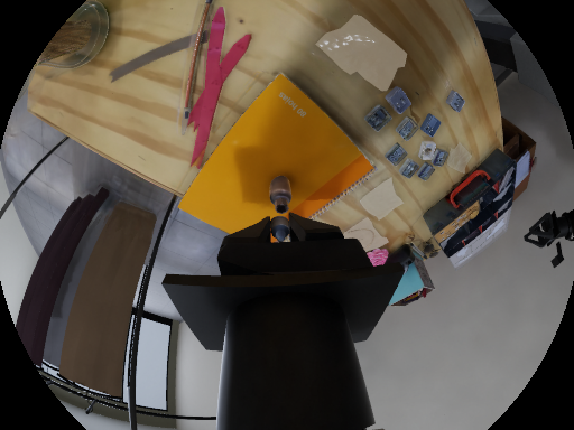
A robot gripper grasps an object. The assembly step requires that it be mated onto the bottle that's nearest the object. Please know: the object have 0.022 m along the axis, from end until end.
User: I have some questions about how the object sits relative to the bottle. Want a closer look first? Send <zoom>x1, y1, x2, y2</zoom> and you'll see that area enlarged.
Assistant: <zoom>220, 170, 340, 290</zoom>
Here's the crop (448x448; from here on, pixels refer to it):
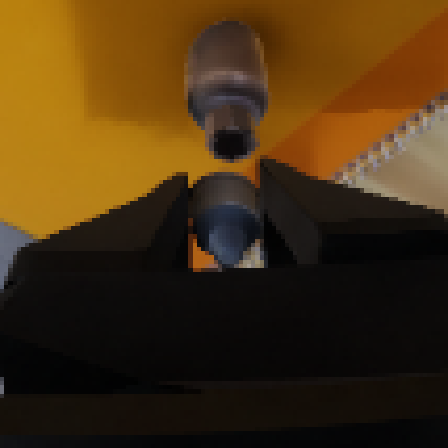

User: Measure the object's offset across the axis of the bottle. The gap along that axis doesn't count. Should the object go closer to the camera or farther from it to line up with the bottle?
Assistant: Closer

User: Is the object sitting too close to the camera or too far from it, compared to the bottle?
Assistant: Too far

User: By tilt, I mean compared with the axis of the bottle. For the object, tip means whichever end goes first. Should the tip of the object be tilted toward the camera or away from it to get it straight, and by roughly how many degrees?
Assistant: Toward the camera, 12°

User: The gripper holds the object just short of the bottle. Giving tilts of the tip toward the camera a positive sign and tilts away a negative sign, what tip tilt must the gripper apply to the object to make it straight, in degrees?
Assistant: +12°

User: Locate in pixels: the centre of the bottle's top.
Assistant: (232, 145)

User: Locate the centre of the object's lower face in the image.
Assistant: (222, 198)

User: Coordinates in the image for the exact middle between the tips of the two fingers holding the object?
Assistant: (223, 189)

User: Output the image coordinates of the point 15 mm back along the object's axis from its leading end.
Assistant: (226, 238)

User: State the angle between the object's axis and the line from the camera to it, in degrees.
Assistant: 36

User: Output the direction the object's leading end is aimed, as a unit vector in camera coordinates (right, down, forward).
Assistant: [-0.08, -0.55, 0.83]

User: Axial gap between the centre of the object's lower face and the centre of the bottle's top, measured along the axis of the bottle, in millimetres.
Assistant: 15.0 mm

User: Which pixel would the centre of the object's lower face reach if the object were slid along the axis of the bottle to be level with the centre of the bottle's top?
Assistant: (218, 154)
